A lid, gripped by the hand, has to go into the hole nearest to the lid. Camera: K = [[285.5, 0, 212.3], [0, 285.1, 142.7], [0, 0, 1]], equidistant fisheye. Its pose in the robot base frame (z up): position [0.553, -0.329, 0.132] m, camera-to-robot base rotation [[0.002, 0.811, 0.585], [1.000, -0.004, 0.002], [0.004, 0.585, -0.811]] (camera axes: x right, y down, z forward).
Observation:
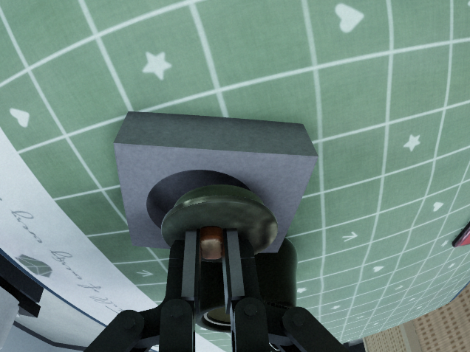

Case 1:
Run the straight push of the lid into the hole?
No. Swing the lid's rear end 4° toward the viewer, pivoting on its leading end. Shift the lid 0.97 cm to the left and 0.13 cm away from the viewer. Then slide it straight in.

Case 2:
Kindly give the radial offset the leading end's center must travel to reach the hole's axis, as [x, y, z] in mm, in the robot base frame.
[1.2, -9.8, 0.0]

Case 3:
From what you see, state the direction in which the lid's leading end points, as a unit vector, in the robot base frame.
[-0.07, 0.00, -1.00]

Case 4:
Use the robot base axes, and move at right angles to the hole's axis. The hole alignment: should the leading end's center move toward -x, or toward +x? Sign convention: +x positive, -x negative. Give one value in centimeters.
0.12
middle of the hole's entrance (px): (201, 211)
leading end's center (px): (219, 214)
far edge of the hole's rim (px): (202, 241)
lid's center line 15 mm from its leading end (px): (219, 238)
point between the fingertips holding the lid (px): (211, 250)
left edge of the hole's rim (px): (146, 209)
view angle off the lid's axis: 54°
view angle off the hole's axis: 50°
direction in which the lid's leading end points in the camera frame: [0.00, -0.64, 0.77]
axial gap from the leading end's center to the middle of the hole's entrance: 0.35 cm
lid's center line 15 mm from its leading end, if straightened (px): (219, 237)
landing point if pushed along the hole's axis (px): (219, 209)
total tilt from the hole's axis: 4°
